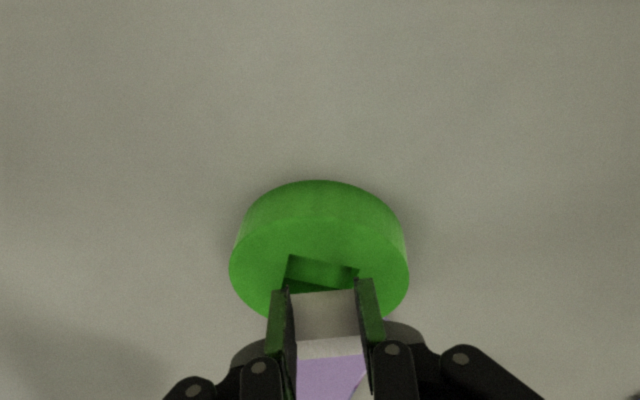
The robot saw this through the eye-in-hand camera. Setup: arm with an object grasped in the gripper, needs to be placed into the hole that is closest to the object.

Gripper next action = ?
Swing the object's tail end 9 deg to the left and 13 deg toward the viewer, pivoting on its leading end. Roll it 16 deg clockwise, as seen from its tail end. Shift the object 4 mm to the left and 2 mm away from the viewer. Then push it straight in.

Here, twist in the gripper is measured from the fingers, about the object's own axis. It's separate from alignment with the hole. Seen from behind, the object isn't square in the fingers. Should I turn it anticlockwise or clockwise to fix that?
anticlockwise

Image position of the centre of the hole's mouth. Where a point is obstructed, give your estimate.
[317, 283]

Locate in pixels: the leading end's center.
[324, 303]

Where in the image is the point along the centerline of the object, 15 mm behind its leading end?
[327, 336]

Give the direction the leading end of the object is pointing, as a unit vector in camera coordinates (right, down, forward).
[-0.09, -0.79, 0.60]

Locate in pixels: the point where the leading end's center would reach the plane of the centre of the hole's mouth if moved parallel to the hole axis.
[325, 280]
